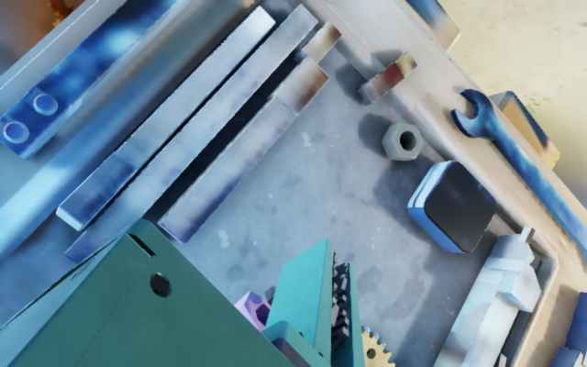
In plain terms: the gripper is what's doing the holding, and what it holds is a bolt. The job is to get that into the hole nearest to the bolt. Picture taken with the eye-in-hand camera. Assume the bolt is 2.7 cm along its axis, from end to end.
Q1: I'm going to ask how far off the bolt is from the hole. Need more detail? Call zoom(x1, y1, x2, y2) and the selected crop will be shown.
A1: zoom(230, 250, 330, 350)
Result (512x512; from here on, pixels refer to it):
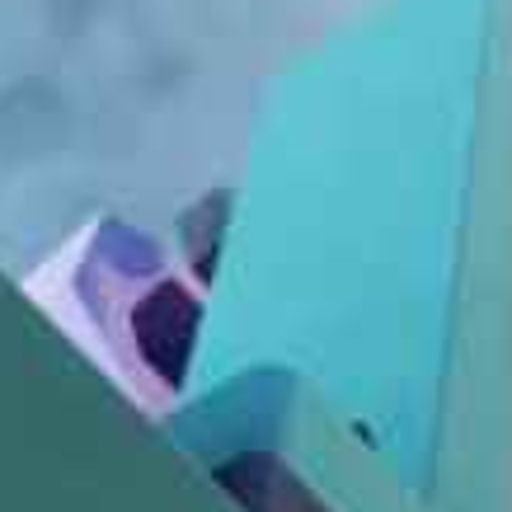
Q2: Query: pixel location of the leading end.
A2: [216, 267]
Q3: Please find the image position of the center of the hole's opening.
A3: [190, 348]
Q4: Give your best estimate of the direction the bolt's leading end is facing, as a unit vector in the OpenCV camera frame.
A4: [-0.77, 0.62, 0.14]
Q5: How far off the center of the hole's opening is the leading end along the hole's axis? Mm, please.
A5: 5.0 mm
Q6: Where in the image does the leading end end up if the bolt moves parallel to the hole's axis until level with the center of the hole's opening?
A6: [175, 304]
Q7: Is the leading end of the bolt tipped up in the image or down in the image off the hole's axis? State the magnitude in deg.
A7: Up, 4°
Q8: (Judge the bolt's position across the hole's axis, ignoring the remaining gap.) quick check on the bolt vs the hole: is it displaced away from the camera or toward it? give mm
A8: away from the camera, 3.4 mm
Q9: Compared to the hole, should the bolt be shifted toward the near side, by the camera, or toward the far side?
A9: Toward the near side, 3.4 mm.
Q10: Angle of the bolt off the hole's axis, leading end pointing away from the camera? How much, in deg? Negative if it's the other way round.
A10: -3
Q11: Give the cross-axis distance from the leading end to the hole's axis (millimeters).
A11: 4.9 mm
